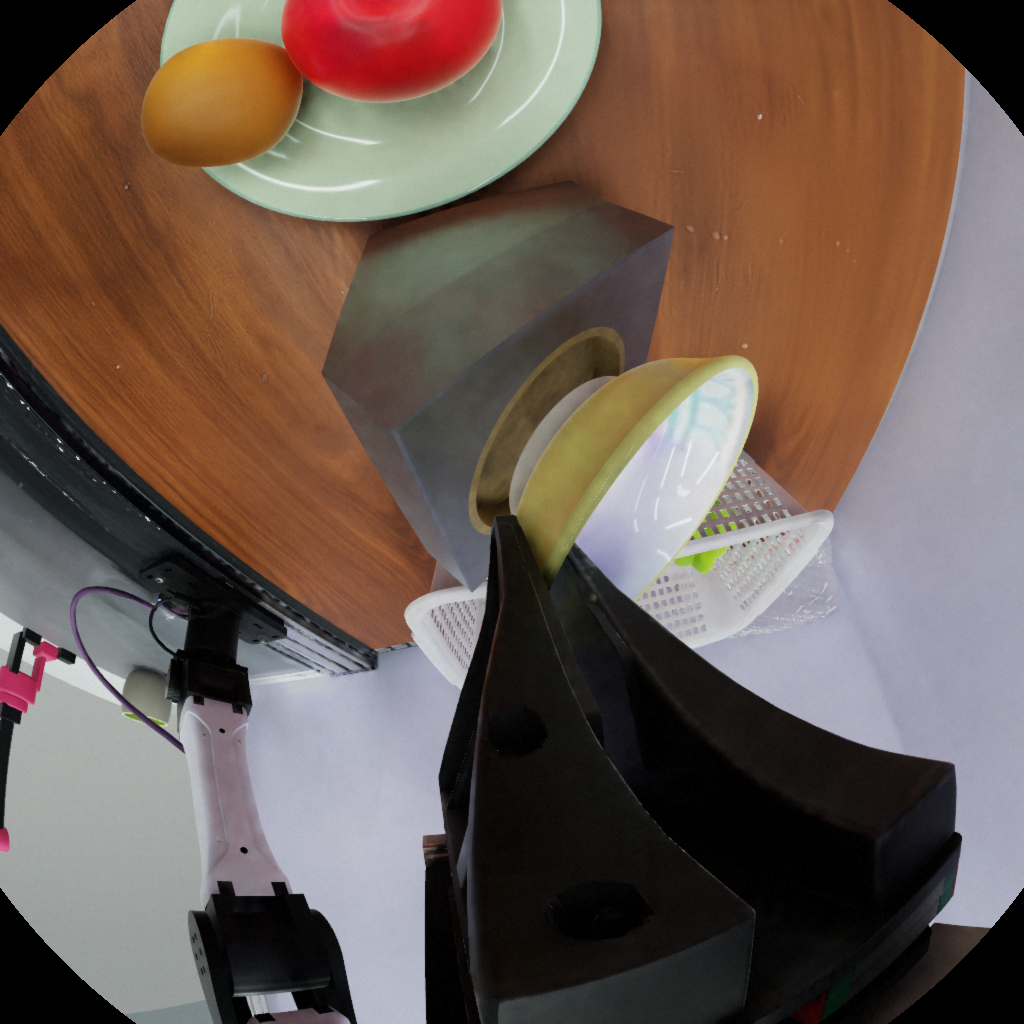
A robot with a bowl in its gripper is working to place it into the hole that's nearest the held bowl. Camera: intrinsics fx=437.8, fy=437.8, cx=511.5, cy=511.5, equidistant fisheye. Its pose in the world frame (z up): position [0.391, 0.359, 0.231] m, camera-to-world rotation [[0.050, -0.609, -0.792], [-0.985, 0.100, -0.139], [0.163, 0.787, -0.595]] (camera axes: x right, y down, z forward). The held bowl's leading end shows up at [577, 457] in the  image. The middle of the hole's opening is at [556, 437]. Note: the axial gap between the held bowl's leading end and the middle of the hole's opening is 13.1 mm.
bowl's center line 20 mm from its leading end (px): [617, 486]
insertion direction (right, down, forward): [-0.74, -0.58, 0.34]
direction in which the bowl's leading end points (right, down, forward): [-0.64, -0.57, 0.51]
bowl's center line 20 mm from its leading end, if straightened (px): [620, 487]
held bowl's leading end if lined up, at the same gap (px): [582, 455]
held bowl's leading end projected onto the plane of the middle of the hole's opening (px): [550, 438]
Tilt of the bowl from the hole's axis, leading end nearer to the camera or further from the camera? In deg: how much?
11° further
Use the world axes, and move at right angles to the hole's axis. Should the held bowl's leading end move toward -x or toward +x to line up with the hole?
-x
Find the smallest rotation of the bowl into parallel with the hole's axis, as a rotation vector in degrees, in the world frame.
[8, -6, -4]
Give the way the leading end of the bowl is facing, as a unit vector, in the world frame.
[-0.08, 0.51, -0.86]
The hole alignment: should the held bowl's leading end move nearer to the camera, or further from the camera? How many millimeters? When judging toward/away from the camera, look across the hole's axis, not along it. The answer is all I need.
3.7 mm further
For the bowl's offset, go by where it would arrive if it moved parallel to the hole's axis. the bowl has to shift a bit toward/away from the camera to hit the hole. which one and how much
away, 3.7 mm
